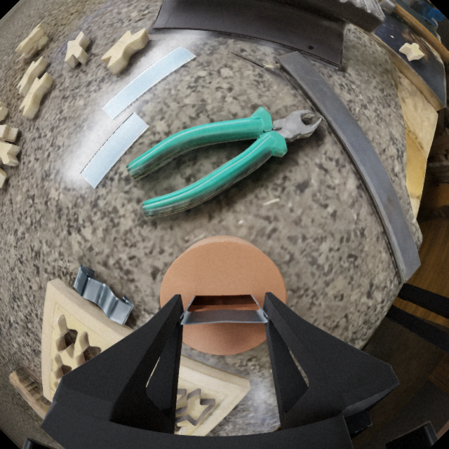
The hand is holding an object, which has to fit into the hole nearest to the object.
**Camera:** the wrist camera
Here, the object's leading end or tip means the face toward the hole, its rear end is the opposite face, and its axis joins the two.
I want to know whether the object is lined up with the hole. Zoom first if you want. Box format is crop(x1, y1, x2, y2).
crop(140, 250, 270, 380)
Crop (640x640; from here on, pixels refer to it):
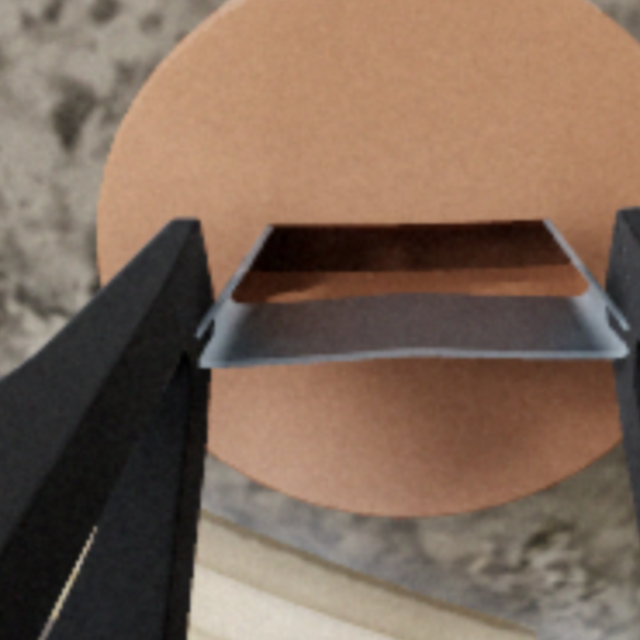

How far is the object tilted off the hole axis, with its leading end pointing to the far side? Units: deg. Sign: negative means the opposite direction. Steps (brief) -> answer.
Leading end at [409, 266]
20 mm back along its center line: [411, 311]
If it were straight, that would be at [409, 339]
The difference has a component of 26.3 px to the near side
At about 8.19 px/mm, that's 26.3 / 8.19 = 3.2 mm
Its rear end leans asin(3.2 / 20) = 9° that way, so its leading end points to the far side
Final answer: 9

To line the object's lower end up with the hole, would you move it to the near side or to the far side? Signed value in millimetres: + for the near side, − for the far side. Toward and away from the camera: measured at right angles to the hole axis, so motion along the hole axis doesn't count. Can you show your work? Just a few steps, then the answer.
Leading end at [409, 266], hole at [409, 269]
Gap along the axis ≈ 3.1 mm
Pushed straight in, it lands at [409, 257]
Its miss has a component of 12.4 px to the near side
Scale that way ≈ 7.04 px/mm
Offset = 12.4 / 7.04 = 1.8 mm
Final answer: -1.8

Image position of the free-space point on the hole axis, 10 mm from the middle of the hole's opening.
[409, 302]

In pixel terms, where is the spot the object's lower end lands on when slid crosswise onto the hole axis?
[409, 279]
